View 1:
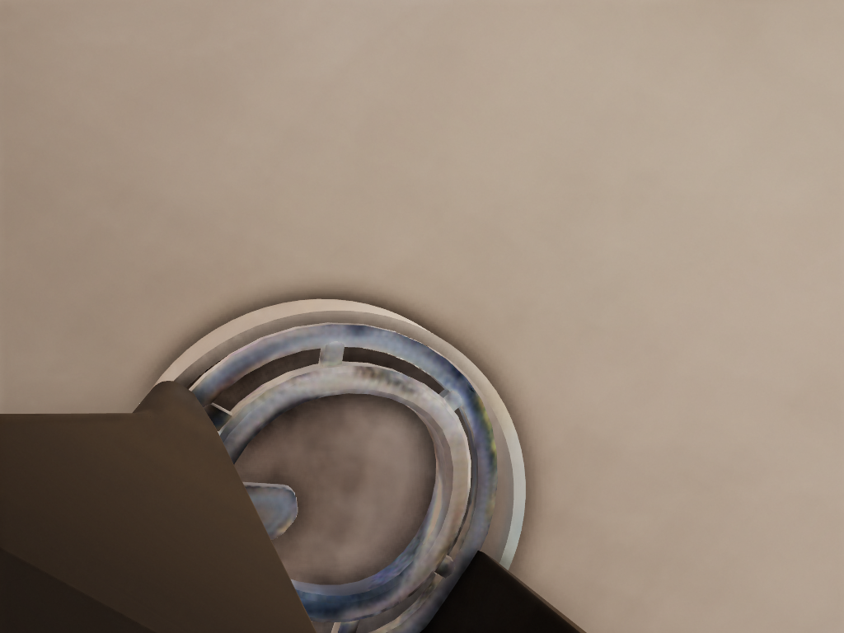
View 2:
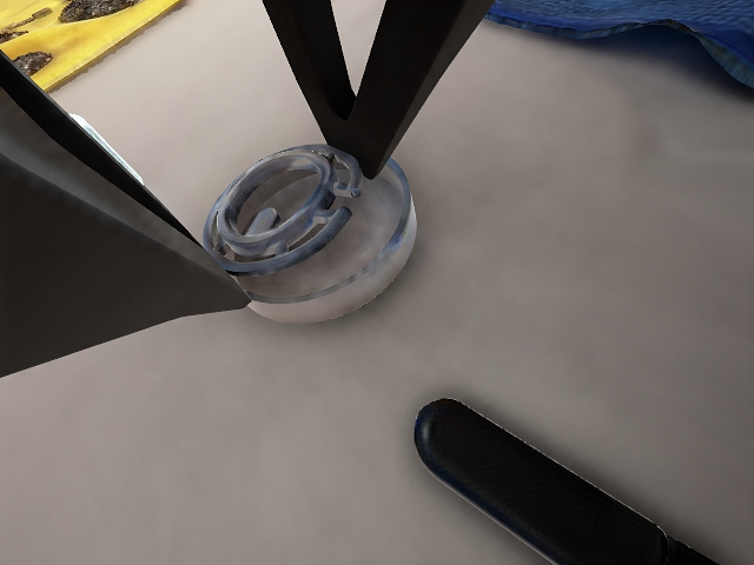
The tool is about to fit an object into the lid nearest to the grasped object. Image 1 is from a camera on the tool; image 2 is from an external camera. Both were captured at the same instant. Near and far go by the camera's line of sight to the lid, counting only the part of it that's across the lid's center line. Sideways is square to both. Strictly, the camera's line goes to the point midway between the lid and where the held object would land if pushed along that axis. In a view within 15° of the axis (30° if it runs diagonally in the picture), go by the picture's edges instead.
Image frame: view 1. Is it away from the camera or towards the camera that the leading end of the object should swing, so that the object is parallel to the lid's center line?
Towards
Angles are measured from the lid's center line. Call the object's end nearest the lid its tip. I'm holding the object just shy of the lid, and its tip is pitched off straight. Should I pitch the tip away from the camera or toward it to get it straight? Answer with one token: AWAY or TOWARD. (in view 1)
TOWARD
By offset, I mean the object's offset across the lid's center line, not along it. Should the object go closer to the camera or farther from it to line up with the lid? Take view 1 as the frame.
Farther
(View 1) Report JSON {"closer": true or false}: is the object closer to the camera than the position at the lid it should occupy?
{"closer": true}
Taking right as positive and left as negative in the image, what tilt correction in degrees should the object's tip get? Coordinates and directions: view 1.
5°
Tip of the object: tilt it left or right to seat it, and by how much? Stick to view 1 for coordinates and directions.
Right by 5°
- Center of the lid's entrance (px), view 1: (330, 515)
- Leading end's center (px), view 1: (327, 500)
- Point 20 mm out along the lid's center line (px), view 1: (370, 597)
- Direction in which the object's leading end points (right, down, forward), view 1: [-0.33, -0.10, 0.94]
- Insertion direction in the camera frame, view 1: [-0.27, -0.19, 0.94]
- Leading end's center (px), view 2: (285, 206)
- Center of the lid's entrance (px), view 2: (307, 213)
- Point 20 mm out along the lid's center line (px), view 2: (268, 142)
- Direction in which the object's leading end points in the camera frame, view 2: [0.33, 0.60, 0.73]
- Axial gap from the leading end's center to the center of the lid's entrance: 4 mm
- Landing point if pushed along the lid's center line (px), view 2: (292, 217)
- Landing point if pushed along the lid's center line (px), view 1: (321, 487)
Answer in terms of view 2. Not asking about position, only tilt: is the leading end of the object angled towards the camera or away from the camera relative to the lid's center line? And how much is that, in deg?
6° towards
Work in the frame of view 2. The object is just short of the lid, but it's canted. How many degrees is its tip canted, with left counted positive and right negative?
-2°
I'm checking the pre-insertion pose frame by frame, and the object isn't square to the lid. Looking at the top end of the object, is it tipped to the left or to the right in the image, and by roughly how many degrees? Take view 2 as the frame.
To the left, about 2°
